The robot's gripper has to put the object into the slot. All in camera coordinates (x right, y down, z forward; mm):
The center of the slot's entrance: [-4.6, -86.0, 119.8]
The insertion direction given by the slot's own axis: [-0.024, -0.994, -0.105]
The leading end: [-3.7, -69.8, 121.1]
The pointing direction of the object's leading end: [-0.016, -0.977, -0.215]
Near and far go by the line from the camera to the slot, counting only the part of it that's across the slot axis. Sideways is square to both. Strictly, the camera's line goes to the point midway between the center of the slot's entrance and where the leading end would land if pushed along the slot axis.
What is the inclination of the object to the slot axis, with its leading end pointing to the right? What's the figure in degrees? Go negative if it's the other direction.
0
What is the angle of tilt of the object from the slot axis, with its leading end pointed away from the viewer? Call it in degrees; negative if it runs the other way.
-6
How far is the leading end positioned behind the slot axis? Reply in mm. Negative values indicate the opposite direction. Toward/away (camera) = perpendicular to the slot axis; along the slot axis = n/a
-0.3
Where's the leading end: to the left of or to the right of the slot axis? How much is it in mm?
Right, 0.5 mm
